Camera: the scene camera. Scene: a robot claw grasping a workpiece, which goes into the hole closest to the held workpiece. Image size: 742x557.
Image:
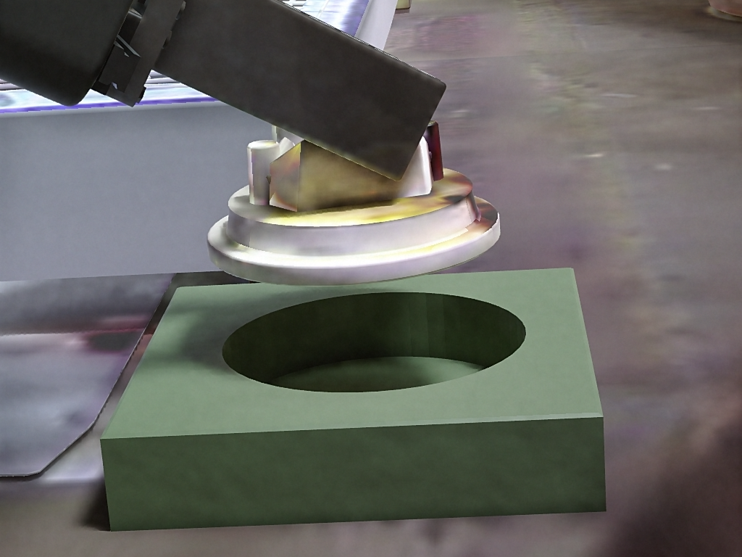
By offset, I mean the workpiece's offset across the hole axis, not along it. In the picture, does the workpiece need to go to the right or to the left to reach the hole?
It needs to go to the right.
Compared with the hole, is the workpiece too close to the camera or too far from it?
Too far
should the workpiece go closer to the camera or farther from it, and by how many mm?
closer to the camera, 3.0 mm
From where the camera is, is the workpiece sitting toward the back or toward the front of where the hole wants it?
back
